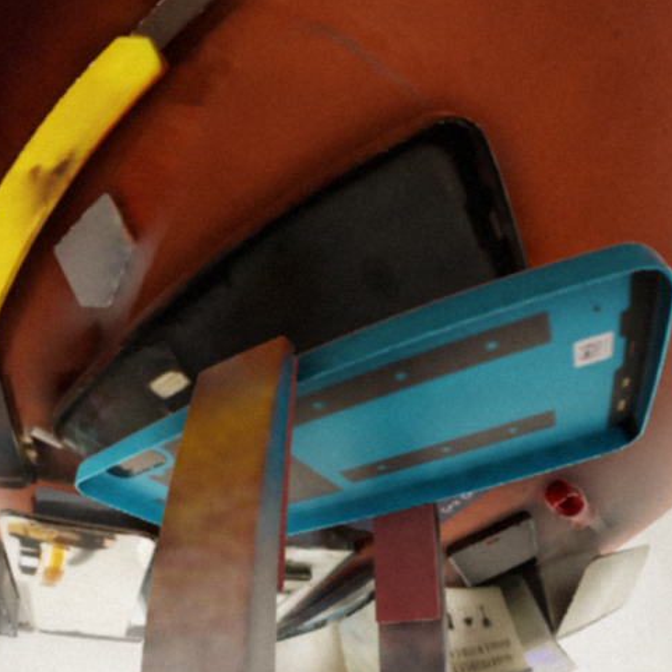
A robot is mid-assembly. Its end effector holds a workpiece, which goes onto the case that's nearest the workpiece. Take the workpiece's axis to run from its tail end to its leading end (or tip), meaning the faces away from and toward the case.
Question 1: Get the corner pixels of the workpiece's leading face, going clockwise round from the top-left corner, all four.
(72, 463), (657, 228), (629, 420), (224, 528)
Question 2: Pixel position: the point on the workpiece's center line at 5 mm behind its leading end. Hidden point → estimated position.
(347, 458)
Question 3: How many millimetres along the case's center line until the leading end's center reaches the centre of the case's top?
34 mm
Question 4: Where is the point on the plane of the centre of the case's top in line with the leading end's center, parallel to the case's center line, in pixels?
(322, 364)
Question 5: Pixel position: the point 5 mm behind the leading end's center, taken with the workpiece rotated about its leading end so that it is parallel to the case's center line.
(351, 456)
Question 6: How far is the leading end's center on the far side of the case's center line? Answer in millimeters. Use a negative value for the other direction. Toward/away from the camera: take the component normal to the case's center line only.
+6
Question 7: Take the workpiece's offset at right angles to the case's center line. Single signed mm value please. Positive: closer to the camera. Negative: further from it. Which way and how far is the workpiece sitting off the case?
-6
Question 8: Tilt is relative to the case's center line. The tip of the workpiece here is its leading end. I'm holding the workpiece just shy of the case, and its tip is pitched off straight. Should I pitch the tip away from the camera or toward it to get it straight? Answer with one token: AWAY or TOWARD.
AWAY
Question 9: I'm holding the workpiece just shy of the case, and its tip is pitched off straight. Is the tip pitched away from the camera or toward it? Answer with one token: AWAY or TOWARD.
TOWARD
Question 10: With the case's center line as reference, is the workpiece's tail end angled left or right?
left
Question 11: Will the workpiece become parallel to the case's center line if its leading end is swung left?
yes
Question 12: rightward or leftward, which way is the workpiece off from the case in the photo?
rightward
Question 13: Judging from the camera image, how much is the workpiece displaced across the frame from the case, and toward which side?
11 mm toward the right
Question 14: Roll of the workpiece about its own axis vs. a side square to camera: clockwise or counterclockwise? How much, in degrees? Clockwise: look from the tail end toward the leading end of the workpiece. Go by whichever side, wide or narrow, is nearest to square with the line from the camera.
counterclockwise, 26.5°
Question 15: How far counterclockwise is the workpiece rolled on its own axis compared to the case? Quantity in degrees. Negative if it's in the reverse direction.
-1.3
